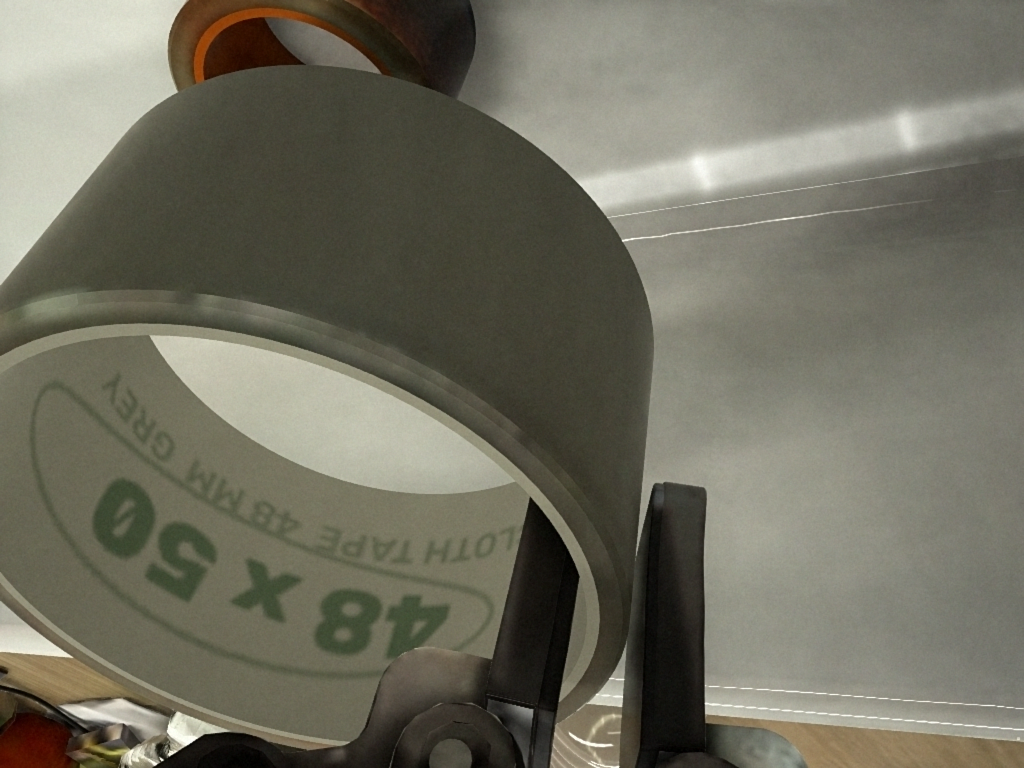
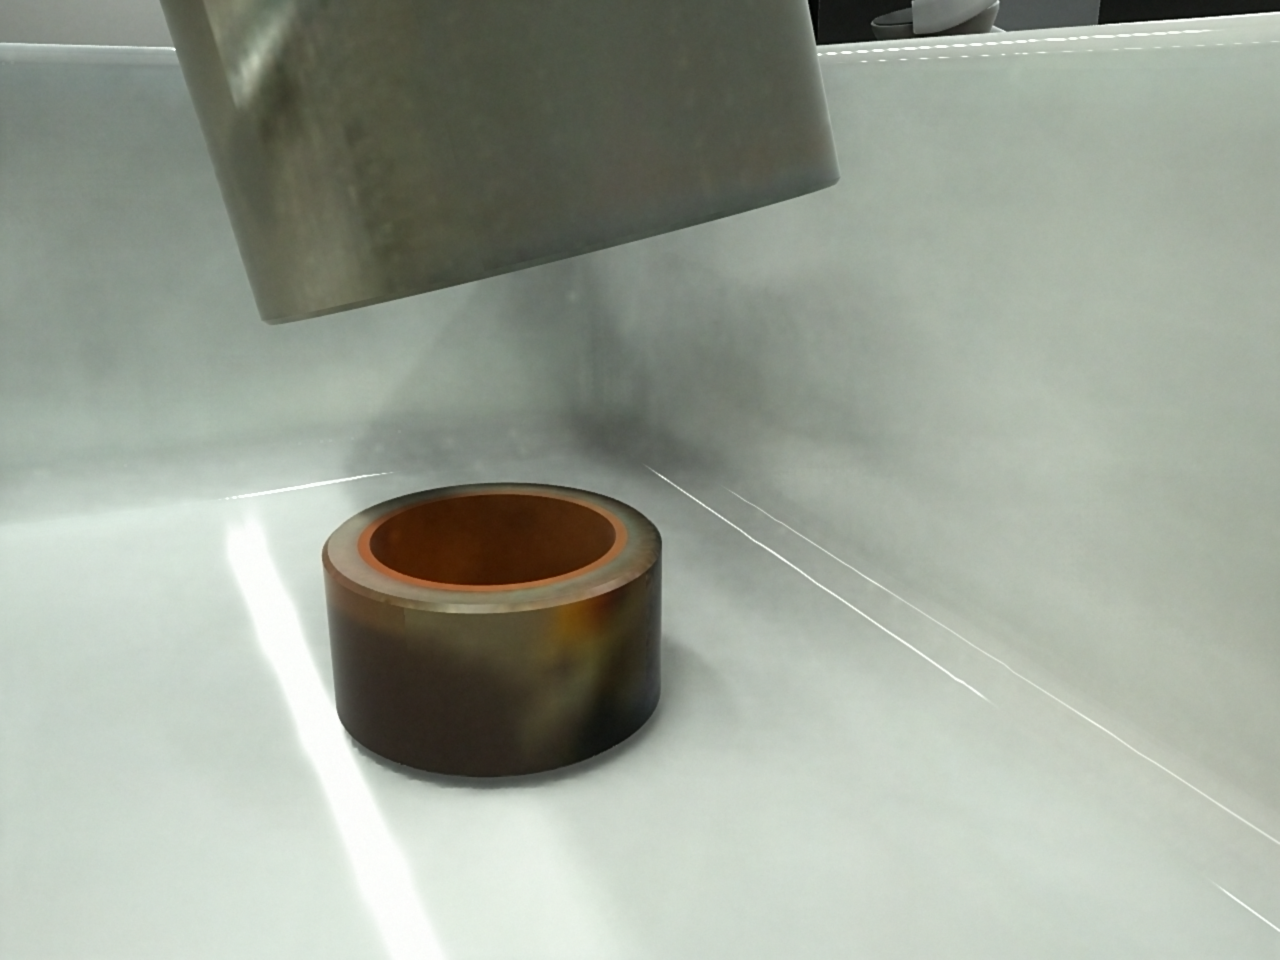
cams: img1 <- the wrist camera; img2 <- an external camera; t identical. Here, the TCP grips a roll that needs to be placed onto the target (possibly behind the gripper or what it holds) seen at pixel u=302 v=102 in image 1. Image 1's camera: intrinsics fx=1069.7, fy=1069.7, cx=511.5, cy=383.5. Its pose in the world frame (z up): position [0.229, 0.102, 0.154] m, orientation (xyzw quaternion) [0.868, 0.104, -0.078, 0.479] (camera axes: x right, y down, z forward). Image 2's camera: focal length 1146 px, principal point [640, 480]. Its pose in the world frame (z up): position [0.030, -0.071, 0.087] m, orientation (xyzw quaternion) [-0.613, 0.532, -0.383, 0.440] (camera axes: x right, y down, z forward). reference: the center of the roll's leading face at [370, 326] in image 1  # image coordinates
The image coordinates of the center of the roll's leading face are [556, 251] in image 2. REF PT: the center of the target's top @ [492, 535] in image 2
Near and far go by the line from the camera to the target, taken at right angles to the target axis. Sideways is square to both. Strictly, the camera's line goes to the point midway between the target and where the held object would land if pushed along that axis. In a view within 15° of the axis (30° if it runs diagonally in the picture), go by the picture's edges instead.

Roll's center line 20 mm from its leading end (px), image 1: [335, 417]
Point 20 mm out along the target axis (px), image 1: [259, 188]
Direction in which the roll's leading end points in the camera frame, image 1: [0.16, -0.68, 0.72]
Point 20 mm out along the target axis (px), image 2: [486, 397]
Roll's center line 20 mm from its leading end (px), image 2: [522, 114]
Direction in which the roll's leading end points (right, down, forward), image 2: [0.23, 0.94, 0.23]
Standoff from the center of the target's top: 37 mm
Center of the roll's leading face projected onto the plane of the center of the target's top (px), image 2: [561, 483]
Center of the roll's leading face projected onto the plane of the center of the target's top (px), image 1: [435, 157]
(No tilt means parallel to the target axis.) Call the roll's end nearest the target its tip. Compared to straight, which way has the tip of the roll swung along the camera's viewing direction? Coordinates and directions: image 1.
Away from the camera
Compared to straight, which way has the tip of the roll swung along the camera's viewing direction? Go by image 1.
Away from the camera
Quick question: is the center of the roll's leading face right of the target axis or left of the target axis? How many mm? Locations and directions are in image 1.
24 mm right
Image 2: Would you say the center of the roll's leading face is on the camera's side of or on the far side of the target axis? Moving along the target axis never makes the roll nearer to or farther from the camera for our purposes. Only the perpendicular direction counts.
Far side
